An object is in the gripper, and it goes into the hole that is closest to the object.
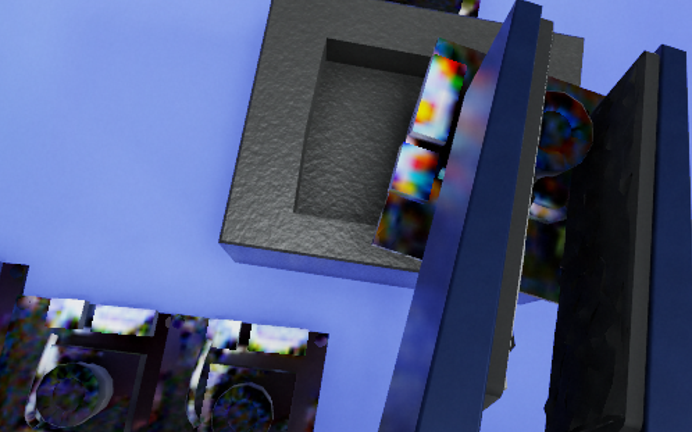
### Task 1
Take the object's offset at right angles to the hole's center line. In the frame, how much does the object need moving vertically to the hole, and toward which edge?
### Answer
16 mm, toward the top edge

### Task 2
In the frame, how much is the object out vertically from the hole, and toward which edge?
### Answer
16 mm, toward the bottom edge

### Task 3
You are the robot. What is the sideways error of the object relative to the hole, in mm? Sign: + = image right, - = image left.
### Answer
+16 mm

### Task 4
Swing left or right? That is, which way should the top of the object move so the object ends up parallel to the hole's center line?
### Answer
Left

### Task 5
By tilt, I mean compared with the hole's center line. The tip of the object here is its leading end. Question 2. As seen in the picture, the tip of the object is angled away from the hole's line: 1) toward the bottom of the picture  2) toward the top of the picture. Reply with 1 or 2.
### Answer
2

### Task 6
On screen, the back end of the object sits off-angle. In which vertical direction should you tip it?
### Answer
Up

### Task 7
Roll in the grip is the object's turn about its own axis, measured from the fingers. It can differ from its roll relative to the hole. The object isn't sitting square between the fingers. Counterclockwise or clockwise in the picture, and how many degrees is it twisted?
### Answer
Clockwise, 3°

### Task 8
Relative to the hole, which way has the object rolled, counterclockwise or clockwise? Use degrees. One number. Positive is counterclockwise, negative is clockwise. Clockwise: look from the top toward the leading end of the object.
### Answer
-8

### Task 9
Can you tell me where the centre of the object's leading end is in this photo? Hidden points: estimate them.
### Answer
(506, 174)

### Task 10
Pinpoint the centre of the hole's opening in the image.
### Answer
(399, 137)

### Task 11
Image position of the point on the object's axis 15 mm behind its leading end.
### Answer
(530, 160)

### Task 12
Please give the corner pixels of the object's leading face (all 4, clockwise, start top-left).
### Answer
(435, 42), (628, 109), (579, 311), (371, 245)

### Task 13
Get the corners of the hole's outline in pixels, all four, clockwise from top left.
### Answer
(323, 37), (499, 69), (478, 242), (289, 212)

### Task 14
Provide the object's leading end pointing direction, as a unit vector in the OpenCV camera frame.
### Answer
[-0.19, 0.23, 0.95]

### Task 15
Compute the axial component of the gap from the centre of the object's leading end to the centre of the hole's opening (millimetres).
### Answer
37

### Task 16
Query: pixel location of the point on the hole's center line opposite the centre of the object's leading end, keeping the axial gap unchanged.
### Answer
(419, 85)

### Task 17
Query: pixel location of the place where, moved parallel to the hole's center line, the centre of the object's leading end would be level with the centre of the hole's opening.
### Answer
(469, 209)

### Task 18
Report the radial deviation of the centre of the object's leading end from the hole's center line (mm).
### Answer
22
